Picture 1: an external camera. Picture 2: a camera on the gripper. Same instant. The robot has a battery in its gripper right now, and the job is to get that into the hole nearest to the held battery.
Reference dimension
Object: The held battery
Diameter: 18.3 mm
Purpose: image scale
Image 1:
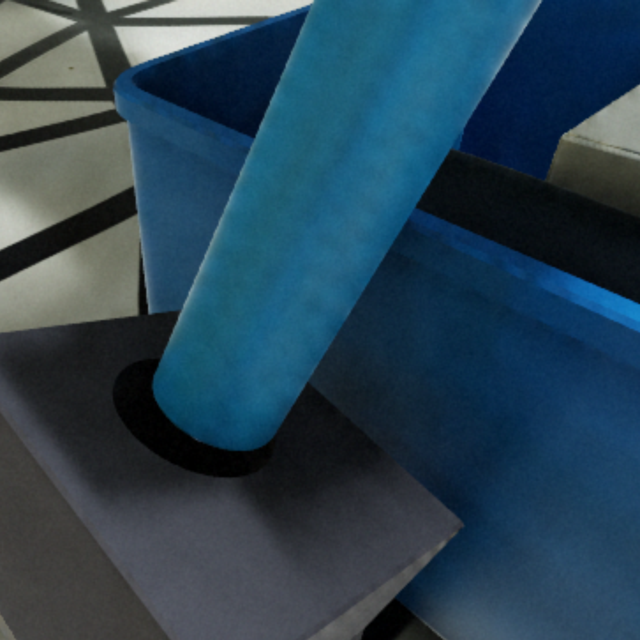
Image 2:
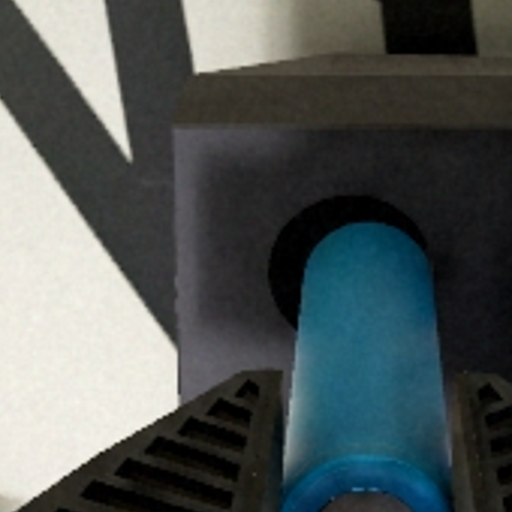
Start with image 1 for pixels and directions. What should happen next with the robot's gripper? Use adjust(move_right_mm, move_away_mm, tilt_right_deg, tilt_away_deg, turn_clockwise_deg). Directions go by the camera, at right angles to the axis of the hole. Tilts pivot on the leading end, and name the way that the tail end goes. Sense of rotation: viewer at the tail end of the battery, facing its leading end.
adjust(-1.7, -1.8, 0, 1, 0)
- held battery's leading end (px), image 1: [213, 405]
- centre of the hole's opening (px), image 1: [195, 413]
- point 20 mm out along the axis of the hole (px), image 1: [258, 289]
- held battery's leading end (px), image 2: [367, 280]
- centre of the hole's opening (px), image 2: [350, 273]
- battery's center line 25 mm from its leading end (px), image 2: [367, 357]
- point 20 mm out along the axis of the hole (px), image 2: [351, 332]
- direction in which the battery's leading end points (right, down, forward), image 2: [0.02, -0.24, 0.97]
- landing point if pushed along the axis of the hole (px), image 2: [367, 276]
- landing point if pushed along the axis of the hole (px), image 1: [210, 412]
